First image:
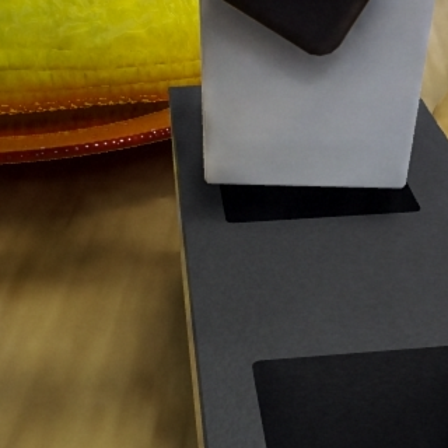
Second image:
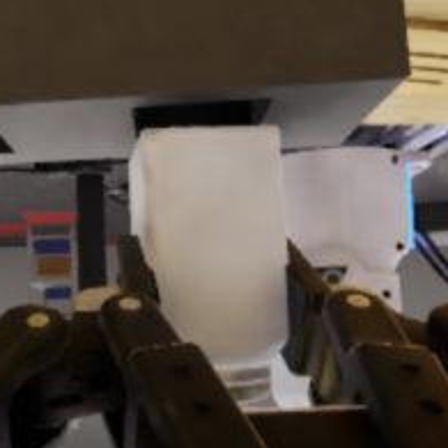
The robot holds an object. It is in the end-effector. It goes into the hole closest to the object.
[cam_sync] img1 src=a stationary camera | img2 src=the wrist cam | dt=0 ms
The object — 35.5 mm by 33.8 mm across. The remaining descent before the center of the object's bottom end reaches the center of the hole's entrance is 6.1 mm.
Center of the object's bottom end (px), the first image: (302, 144)
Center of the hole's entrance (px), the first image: (309, 172)
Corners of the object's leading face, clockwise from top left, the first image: (215, 105), (386, 109), (406, 190), (204, 185)
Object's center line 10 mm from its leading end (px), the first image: (305, 92)
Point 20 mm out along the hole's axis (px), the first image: (314, 69)
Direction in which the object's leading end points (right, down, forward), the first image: [-0.02, 0.72, 0.69]
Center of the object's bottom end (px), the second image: (196, 144)
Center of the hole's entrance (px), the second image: (197, 124)
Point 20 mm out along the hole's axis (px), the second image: (201, 195)
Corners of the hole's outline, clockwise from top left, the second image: (131, 107), (273, 97), (252, 139), (137, 145)
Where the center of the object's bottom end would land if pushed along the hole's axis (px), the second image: (195, 123)
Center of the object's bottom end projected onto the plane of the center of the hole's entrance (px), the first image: (301, 174)
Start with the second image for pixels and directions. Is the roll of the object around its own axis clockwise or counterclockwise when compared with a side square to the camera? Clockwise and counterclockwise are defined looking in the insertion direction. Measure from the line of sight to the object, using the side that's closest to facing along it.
Clockwise
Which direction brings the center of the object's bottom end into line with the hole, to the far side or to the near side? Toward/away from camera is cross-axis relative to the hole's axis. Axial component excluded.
Far side
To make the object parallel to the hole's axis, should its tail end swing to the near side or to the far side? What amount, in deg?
1° to the near side
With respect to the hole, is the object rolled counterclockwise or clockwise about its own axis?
Clockwise
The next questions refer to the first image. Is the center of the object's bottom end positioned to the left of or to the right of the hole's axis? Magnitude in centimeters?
0.15 cm left
